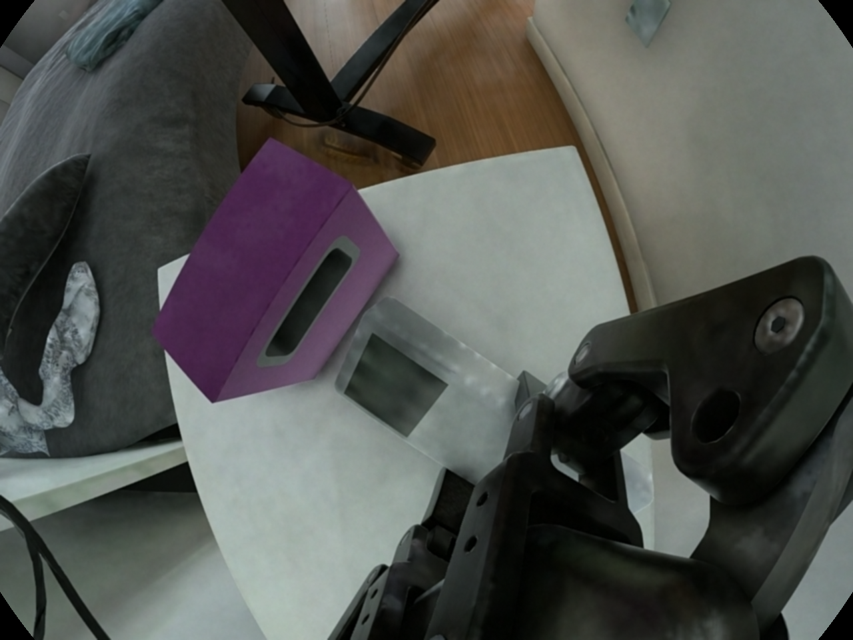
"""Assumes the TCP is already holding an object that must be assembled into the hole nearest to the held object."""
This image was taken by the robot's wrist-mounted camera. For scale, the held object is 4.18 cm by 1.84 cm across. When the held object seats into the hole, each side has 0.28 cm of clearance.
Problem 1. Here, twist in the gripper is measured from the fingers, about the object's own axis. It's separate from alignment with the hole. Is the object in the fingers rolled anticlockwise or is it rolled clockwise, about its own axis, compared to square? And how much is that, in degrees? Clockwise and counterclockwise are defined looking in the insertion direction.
Anticlockwise, 19.8°

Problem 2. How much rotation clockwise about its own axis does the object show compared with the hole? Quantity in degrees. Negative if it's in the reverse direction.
-33.2

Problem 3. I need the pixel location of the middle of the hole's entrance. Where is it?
(309, 305)

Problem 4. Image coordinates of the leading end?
(356, 342)

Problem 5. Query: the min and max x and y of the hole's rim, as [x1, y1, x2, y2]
[261, 244, 354, 357]

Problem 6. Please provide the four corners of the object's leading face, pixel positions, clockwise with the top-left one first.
(362, 310), (387, 291), (352, 366), (329, 388)

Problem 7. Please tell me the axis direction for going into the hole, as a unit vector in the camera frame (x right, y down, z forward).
[-0.81, -0.57, 0.11]

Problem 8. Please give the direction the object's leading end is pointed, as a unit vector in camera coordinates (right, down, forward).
[-0.83, -0.56, 0.09]

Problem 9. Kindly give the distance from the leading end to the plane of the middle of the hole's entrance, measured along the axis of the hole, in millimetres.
23 mm

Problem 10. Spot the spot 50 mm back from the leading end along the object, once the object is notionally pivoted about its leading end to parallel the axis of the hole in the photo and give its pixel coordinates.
(471, 426)

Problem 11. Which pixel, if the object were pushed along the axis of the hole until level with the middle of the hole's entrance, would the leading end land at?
(308, 306)
